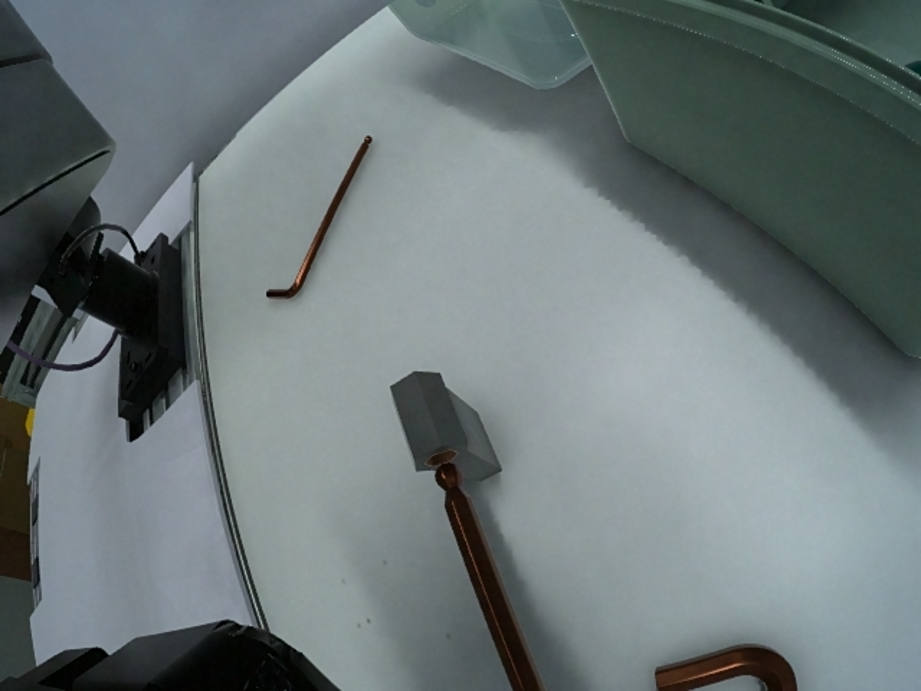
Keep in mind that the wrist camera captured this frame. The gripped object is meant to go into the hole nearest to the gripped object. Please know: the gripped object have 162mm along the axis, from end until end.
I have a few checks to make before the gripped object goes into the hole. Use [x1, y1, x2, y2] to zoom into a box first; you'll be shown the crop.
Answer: [370, 440, 520, 590]
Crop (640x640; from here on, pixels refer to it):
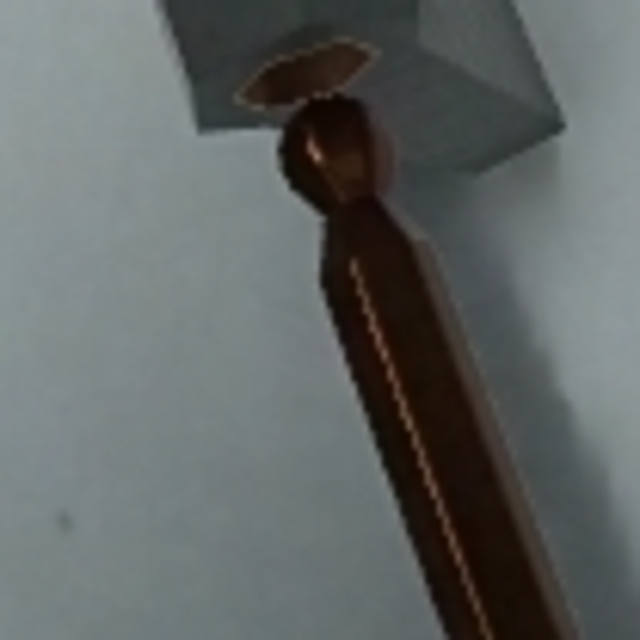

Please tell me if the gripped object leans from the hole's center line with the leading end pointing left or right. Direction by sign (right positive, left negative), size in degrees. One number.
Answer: 1

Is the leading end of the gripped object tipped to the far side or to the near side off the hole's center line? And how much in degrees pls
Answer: near side, 1 degree
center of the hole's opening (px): (307, 76)
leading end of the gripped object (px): (320, 105)
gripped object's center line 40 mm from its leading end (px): (502, 618)
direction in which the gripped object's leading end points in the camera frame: [-0.32, -0.78, 0.53]
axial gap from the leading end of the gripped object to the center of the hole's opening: 3 mm
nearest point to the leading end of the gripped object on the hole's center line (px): (318, 106)
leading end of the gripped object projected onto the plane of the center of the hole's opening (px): (309, 74)
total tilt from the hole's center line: 2 degrees
